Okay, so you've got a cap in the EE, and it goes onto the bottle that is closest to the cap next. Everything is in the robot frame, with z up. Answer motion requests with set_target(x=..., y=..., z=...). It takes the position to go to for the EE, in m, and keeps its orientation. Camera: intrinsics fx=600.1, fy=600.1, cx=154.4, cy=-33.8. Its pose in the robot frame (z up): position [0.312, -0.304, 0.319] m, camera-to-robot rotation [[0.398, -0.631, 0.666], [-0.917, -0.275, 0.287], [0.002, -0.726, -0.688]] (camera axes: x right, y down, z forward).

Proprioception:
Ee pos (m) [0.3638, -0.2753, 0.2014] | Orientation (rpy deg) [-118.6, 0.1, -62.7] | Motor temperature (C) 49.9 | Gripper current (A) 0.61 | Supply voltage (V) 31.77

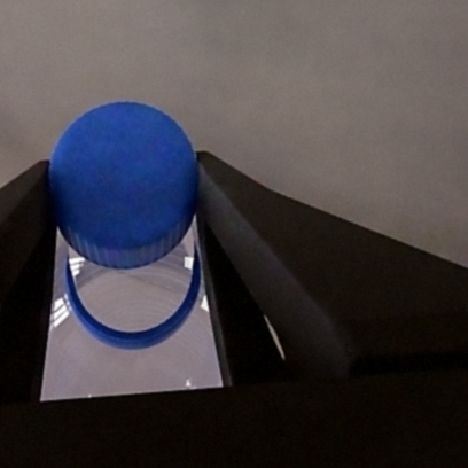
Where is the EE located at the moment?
[0.3638, -0.2753, 0.2014]
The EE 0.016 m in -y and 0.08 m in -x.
set_target(x=0.2838, y=-0.2913, z=0.2014)
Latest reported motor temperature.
49.9 C
